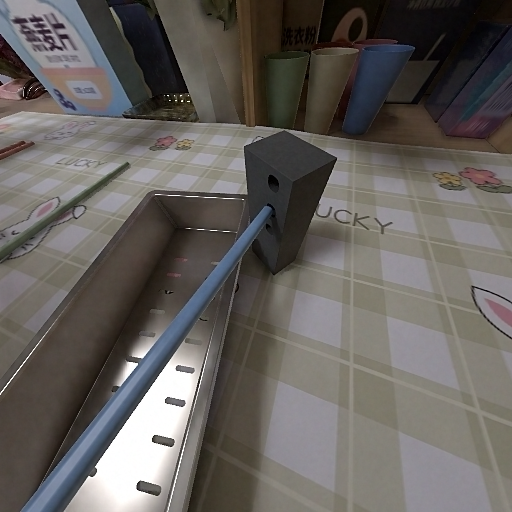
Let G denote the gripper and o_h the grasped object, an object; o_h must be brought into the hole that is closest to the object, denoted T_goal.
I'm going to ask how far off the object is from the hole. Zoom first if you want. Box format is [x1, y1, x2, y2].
[210, 160, 310, 260]
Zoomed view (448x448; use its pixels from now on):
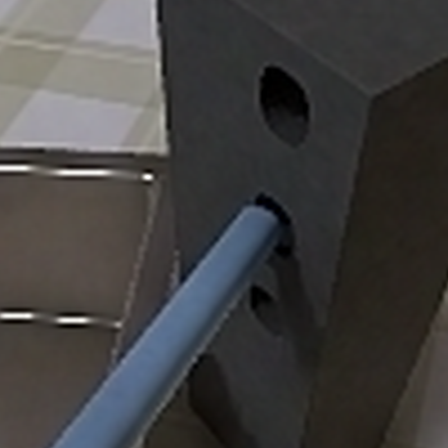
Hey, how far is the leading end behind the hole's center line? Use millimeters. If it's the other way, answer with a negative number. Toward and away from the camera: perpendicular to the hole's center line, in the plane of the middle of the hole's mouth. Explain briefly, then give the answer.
Leading end at (264, 221), hole at (273, 226)
Gap along the axis ≈ 1.6 mm
Pushed straight in, it lands at (275, 215)
Its miss has a component of 6.7 px toward the viewer
Scale that way ≈ 4.51 px/mm
Offset = 6.7 / 4.51 = 1.5 mm
So: -1.5
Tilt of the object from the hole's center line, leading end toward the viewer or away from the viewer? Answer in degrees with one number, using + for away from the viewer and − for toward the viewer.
16
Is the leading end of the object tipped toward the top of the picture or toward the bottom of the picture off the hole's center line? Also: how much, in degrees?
up, 17 degrees
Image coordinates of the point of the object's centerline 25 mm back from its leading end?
(144, 381)
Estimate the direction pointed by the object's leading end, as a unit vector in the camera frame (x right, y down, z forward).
[0.50, -0.75, 0.44]
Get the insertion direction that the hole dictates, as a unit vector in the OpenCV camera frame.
[0.80, -0.53, 0.28]
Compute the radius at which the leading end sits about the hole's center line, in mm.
1.8 mm
